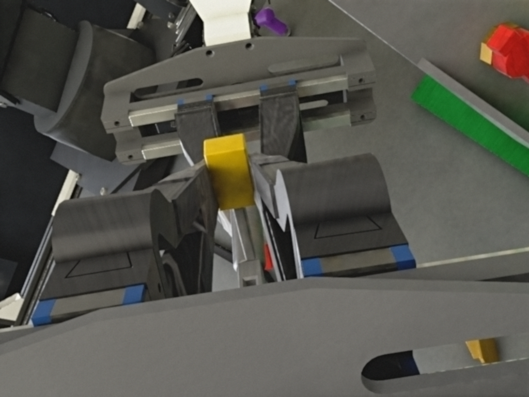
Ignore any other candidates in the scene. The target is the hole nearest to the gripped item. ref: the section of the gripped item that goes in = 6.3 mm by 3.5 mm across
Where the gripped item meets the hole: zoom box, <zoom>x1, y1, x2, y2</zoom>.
<zoom>180, 170, 360, 350</zoom>
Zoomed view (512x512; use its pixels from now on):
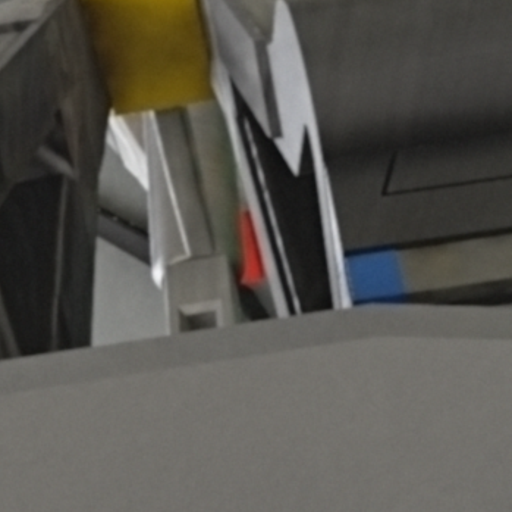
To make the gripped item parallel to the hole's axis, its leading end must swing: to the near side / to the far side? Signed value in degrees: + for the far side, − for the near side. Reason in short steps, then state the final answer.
Leading end at (201, 245)
30 mm back along its center line: (157, 57)
If it were straight, that would be at (155, 66)
The difference has a component of 8.9 px to the far side
At about 6.16 px/mm, that's 8.9 / 6.16 = 1.4 mm
Its tail end leans asin(1.4 / 30) = 3° that way, so its leading end points to the near side
Final answer: 3
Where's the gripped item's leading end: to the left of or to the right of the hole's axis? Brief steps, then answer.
Leading end at (201, 245), hole at (202, 336)
Gap along the axis ≈ 19.4 mm
Pushed straight in, it lands at (227, 344)
Its miss has a component of 22.1 px right
Scale that way ≈ 7.78 px/mm
Offset = 22.1 / 7.78 = 2.8 mm
Final answer: Right
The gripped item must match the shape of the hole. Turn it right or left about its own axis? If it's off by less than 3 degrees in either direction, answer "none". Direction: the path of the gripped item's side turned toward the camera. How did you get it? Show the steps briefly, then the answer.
Across its leading end, its midline runs from (187, 248) to (216, 243)
Matched to the hole, that would run from (187, 248) to (216, 243)
So it's rolled about 0°
Final answer: none
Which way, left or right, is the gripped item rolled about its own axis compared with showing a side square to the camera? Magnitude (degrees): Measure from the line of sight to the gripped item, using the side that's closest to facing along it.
6 degrees left
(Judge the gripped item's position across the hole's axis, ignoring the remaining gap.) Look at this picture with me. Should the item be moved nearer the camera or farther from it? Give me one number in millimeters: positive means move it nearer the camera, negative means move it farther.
-2.2 mm
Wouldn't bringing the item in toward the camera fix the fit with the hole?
No
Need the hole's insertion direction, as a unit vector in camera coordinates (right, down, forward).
[0.15, 0.71, 0.69]
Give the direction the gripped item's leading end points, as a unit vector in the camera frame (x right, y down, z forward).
[0.15, 0.75, 0.65]
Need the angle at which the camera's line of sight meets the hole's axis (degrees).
39
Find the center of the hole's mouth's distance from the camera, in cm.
22.4 cm
